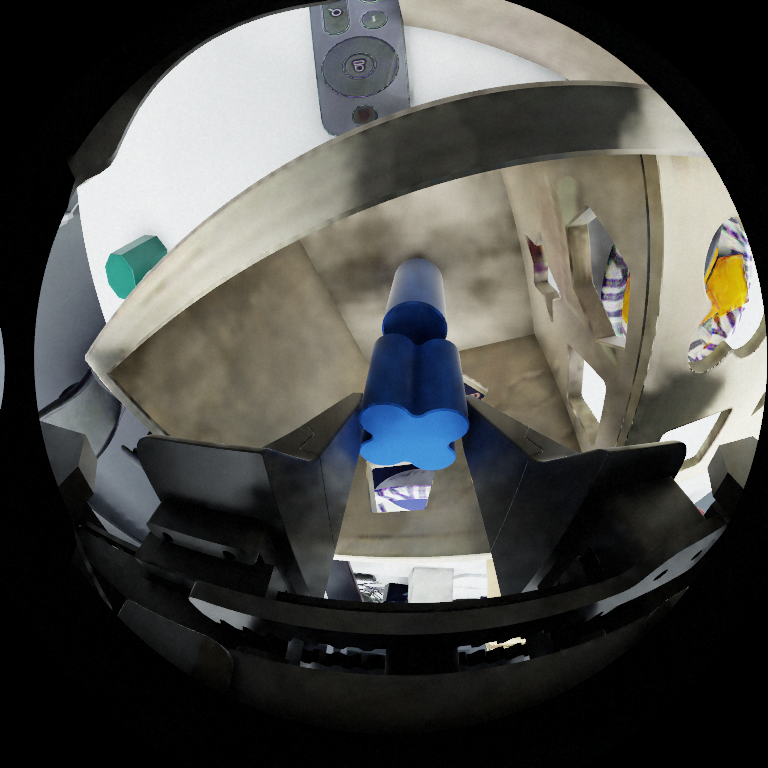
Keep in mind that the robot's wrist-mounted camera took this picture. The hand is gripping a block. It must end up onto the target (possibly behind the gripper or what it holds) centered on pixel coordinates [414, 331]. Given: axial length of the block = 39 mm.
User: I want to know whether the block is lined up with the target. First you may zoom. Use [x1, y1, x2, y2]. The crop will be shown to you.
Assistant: [310, 260, 530, 480]
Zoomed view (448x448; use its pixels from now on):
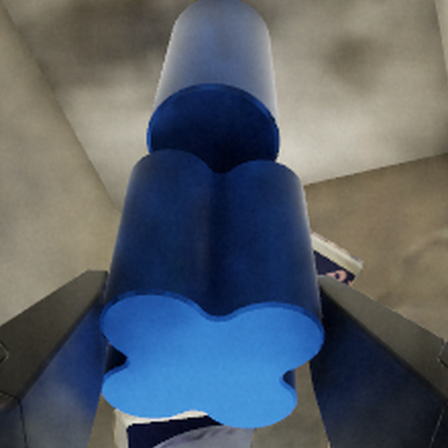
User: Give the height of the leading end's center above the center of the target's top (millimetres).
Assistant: 9.1
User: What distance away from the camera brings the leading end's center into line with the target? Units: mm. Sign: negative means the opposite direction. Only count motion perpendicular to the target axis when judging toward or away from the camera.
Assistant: -14.0
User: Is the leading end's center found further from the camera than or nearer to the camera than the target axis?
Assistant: further
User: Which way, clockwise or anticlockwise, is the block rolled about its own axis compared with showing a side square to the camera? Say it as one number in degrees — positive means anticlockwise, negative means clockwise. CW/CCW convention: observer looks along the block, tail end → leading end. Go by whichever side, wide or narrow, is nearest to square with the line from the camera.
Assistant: -6
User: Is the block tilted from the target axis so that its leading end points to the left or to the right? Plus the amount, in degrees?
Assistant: 2° left
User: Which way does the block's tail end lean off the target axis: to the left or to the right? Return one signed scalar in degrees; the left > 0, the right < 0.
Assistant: -2
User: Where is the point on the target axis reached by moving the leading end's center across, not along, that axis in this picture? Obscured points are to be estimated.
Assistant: (211, 169)
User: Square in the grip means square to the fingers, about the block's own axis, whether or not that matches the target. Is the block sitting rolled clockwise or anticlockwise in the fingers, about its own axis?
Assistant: clockwise
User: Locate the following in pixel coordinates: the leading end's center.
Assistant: (211, 223)
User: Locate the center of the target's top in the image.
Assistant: (213, 145)
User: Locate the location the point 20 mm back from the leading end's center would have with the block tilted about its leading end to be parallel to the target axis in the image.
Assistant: (205, 289)
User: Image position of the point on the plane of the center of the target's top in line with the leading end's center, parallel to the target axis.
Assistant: (213, 197)
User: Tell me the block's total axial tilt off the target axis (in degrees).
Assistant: 2
